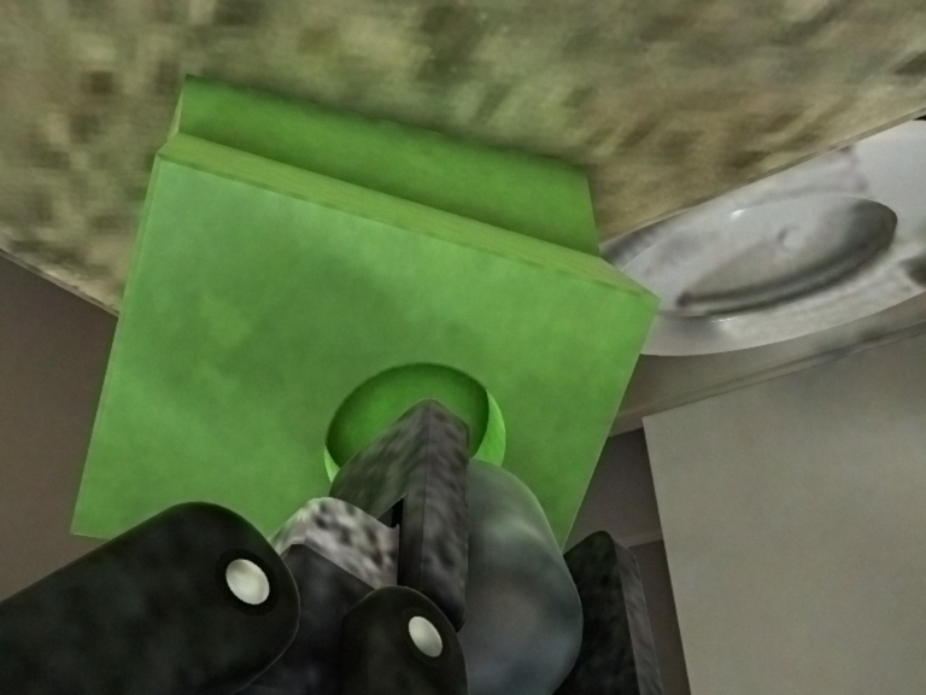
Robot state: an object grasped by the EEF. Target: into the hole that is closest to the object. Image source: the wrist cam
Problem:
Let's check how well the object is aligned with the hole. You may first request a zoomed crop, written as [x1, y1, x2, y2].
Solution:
[210, 175, 730, 695]
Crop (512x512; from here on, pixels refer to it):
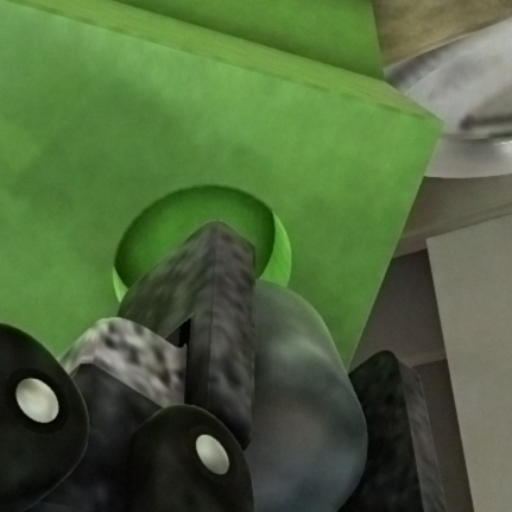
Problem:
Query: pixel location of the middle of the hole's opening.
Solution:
(204, 269)
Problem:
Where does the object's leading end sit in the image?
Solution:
(234, 369)
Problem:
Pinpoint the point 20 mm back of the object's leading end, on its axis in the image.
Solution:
(252, 453)
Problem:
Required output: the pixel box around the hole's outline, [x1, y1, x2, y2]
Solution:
[113, 184, 290, 348]
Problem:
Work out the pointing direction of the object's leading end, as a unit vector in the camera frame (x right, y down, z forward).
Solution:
[-0.13, -0.34, 0.93]
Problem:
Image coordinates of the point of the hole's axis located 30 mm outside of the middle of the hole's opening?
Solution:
(233, 354)
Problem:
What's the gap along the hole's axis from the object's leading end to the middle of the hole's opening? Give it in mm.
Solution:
29 mm
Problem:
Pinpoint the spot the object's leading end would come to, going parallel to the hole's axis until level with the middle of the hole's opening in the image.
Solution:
(205, 283)
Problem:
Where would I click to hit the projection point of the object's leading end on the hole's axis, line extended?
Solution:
(232, 352)
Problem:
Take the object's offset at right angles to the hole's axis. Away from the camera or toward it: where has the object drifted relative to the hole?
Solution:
Away from it
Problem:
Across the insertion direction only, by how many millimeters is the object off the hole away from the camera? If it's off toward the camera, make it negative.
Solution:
+3 mm
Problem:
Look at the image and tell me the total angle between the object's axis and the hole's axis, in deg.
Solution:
4 degrees
